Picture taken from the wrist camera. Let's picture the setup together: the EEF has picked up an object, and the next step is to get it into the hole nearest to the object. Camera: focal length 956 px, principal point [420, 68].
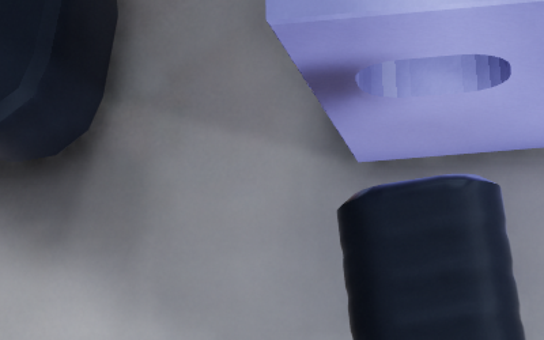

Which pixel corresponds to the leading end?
[417, 193]
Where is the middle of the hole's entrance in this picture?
[433, 77]
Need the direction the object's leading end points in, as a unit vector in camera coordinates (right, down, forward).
[-0.14, -0.91, 0.38]
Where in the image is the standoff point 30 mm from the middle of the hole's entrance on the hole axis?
[444, 232]
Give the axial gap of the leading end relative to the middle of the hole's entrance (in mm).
24 mm
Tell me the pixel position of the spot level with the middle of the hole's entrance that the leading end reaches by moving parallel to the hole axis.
[409, 64]
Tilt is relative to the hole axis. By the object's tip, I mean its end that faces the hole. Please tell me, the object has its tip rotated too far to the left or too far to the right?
Too far to the left.
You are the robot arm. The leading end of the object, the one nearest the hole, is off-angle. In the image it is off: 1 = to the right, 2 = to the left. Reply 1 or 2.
2
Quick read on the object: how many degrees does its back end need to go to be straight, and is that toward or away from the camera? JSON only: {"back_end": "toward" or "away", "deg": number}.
{"back_end": "away", "deg": 4}
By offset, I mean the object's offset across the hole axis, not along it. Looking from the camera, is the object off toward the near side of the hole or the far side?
Near side
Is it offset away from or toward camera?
Toward
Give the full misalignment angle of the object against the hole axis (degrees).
6°
